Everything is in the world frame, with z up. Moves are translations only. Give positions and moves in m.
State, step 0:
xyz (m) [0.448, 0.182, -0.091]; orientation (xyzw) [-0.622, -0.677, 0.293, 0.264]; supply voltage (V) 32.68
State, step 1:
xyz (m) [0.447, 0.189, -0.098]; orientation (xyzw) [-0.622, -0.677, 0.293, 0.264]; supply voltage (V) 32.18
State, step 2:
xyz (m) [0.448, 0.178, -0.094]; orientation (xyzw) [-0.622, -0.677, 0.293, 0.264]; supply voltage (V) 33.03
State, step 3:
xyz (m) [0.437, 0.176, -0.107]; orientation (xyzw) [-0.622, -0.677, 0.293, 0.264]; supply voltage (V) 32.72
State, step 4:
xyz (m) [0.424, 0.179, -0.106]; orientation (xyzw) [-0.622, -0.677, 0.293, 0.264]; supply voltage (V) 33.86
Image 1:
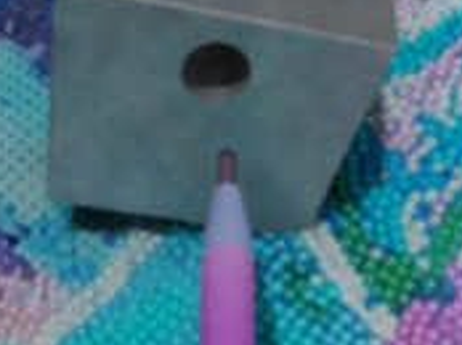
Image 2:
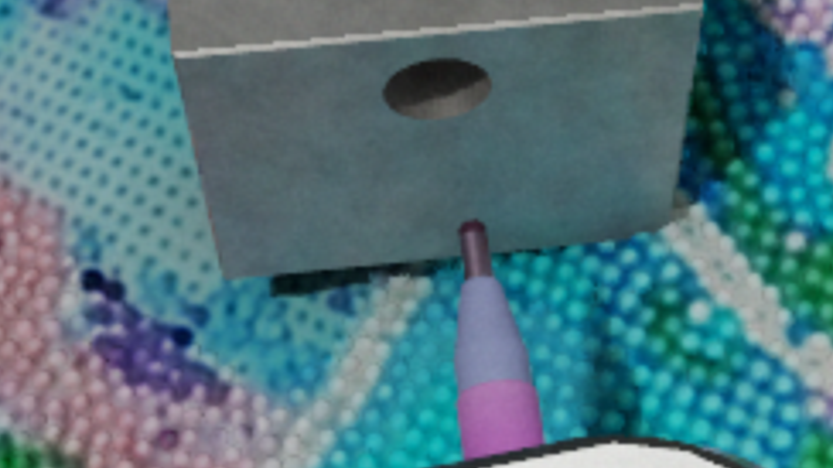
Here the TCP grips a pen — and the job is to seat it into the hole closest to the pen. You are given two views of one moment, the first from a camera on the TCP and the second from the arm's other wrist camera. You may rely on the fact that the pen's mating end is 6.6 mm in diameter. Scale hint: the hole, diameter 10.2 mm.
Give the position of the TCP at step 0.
[0.448, 0.182, -0.091]

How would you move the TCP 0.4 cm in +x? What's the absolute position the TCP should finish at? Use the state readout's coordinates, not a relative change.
[0.428, 0.179, -0.106]
